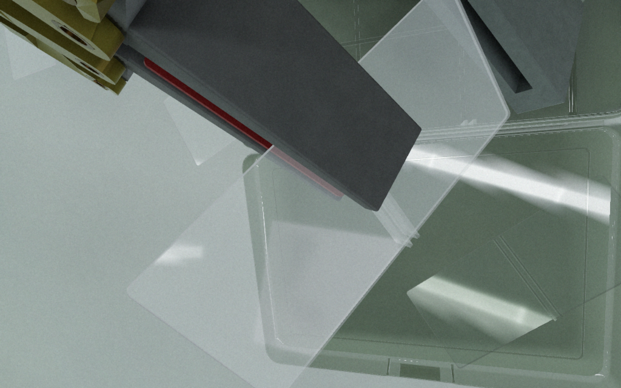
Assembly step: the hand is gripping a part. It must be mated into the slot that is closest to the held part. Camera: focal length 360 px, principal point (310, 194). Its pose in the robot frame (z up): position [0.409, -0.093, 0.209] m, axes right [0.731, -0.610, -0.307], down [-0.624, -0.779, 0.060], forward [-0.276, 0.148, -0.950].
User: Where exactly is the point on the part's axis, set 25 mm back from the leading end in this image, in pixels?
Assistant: (432, 105)
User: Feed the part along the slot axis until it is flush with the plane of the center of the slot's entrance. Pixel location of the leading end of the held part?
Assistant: (487, 30)
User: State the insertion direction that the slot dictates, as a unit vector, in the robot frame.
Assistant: [0.73, 0.49, -0.47]
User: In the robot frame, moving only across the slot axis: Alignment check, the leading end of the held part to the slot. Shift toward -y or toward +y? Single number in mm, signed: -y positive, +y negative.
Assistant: 1.1
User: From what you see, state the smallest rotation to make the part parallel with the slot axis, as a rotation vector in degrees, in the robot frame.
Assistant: [9, 3, 16]
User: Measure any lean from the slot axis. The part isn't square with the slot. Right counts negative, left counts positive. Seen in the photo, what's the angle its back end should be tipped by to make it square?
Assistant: -19°
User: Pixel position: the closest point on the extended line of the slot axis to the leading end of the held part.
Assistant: (478, 60)
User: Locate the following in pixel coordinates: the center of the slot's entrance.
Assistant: (484, 39)
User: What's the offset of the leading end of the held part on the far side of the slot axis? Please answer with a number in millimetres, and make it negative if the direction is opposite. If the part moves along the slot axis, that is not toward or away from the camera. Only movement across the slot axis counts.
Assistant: -3.6
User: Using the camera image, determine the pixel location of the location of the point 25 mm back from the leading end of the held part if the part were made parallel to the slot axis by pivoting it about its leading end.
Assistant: (459, 118)
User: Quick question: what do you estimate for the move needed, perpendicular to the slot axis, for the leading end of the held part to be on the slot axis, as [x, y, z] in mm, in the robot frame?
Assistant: [-1.3, -1.1, -3.2]
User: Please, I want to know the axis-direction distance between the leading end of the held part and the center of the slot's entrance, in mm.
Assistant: 8.9
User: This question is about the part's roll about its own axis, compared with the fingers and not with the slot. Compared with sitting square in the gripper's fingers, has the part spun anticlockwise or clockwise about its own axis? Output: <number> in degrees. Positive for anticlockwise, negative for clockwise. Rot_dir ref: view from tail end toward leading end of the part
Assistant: -1
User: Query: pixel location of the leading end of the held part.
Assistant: (480, 51)
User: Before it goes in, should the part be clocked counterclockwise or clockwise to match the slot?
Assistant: counterclockwise
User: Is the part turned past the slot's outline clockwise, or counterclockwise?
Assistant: clockwise
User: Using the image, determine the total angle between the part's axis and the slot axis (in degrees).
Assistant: 19
